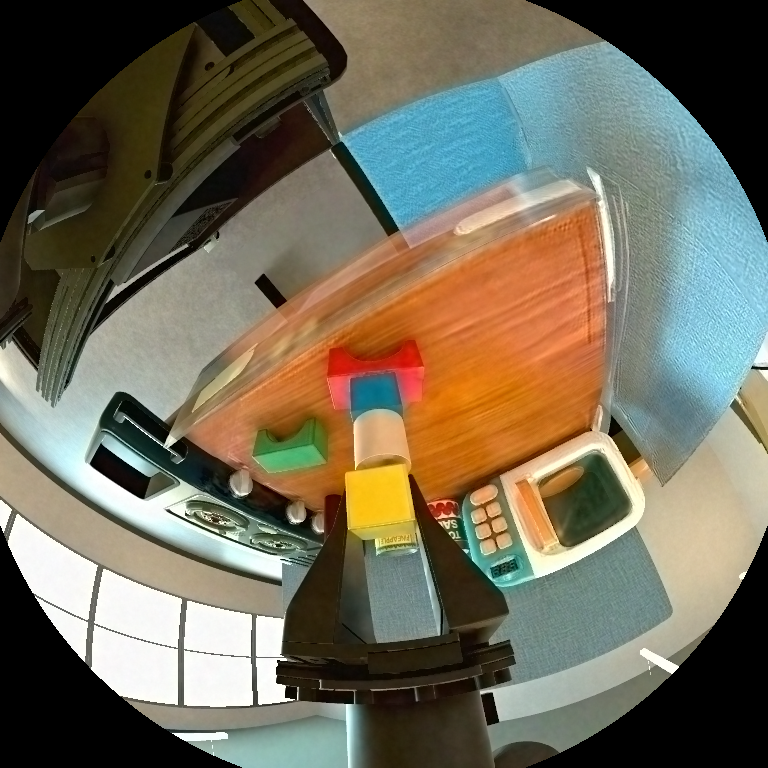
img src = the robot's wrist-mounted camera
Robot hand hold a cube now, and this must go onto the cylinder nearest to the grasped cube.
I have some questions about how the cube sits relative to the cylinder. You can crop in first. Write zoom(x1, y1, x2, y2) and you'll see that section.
zoom(340, 430, 470, 560)
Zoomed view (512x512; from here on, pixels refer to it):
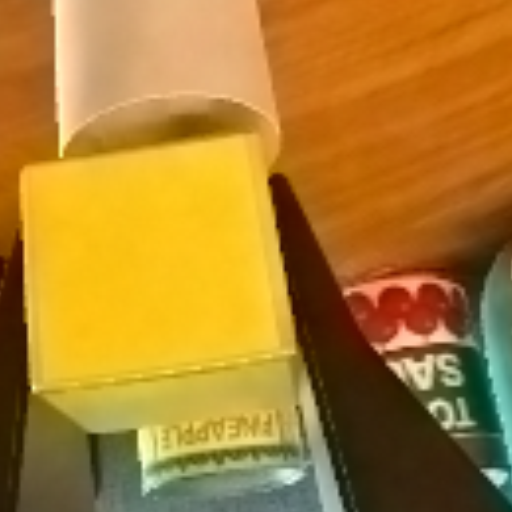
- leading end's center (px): (156, 190)
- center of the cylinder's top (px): (171, 158)
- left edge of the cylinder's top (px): (59, 168)
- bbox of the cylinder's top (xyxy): [60, 96, 281, 210]
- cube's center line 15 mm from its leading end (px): (170, 299)
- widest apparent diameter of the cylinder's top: 222 px
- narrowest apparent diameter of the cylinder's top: 113 px
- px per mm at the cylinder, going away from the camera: 3.9
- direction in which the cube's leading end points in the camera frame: [-0.12, -0.74, 0.66]
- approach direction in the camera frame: [-0.10, -0.66, 0.74]
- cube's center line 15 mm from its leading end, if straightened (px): (167, 295)
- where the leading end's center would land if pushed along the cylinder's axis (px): (154, 170)
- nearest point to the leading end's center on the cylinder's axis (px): (174, 178)
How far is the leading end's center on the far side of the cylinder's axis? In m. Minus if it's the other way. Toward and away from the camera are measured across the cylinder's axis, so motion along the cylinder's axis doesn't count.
+0.0026
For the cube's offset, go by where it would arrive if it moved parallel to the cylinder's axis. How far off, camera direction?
2.6 mm too far from the camera.
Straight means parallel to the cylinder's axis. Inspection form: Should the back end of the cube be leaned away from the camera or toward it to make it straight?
The back end should be leaned 7° toward the camera.
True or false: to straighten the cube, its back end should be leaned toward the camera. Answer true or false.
true
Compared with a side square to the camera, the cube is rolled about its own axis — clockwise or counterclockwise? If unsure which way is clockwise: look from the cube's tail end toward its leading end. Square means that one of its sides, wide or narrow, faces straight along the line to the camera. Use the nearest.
counterclockwise
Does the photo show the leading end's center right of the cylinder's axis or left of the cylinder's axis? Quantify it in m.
0.0024 m left
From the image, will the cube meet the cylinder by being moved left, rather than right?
No
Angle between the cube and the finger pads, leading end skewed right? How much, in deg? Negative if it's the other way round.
0
